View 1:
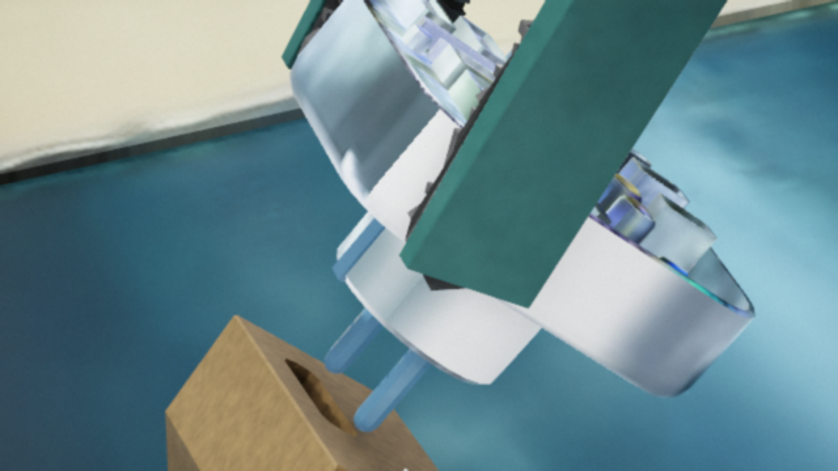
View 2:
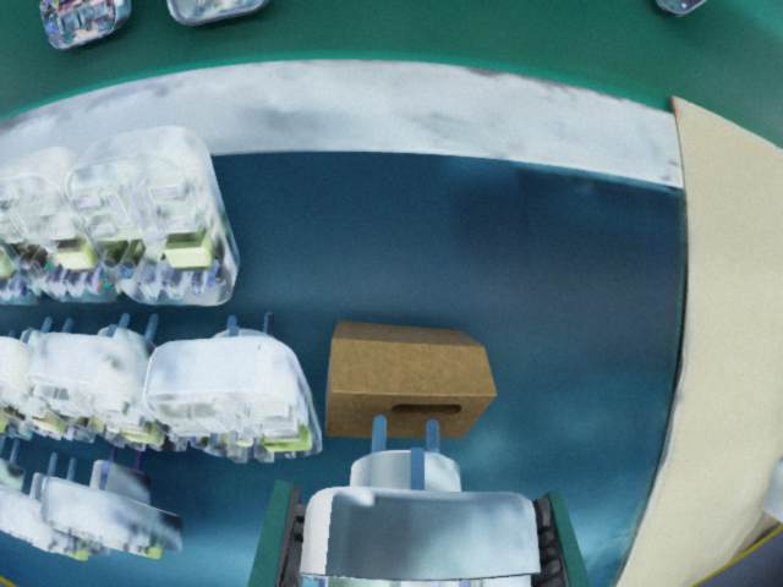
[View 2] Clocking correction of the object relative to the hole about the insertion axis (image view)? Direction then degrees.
CW 2.0 deg
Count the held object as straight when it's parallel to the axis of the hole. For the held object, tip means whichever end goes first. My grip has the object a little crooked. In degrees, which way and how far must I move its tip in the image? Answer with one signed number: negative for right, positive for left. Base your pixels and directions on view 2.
6.1°
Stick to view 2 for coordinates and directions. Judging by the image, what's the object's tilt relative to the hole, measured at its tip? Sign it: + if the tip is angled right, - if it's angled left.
6.1°
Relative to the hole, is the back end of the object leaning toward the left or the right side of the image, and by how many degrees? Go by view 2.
Toward the left side, 6.1 degrees
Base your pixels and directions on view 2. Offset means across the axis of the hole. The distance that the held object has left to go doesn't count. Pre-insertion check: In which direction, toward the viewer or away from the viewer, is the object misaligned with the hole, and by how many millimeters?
Toward the viewer, 3.2 mm
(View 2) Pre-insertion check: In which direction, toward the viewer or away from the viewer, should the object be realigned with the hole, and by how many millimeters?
Away from the viewer, 3.2 mm
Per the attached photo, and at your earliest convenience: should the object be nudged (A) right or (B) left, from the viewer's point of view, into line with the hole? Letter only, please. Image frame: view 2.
A
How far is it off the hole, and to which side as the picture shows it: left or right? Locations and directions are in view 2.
7.6 mm to the left
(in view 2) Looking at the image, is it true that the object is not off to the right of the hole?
Yes
